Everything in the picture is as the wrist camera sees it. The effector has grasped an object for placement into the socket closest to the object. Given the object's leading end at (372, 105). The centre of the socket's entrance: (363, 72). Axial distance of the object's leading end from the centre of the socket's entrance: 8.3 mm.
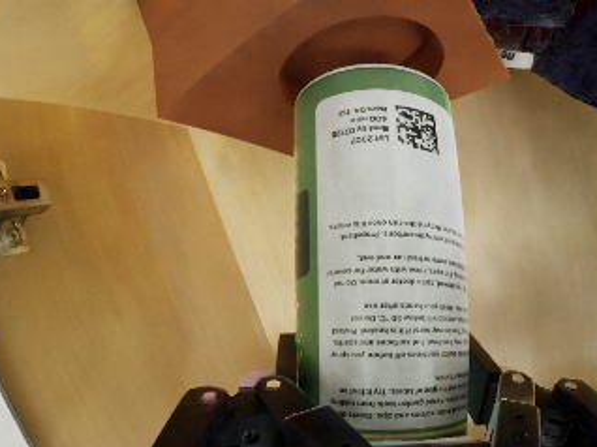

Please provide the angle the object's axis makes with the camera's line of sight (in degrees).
58°
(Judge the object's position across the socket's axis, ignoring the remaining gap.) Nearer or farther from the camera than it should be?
farther
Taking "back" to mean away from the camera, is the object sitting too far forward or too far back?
too far back
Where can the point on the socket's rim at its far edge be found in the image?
(375, 110)
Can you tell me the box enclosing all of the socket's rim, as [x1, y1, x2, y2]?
[278, 15, 444, 116]
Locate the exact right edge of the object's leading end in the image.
(448, 100)
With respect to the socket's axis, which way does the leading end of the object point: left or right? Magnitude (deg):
Right, 11°
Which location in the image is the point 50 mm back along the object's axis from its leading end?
(378, 214)
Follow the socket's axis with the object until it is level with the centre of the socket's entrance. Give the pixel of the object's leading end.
(367, 90)
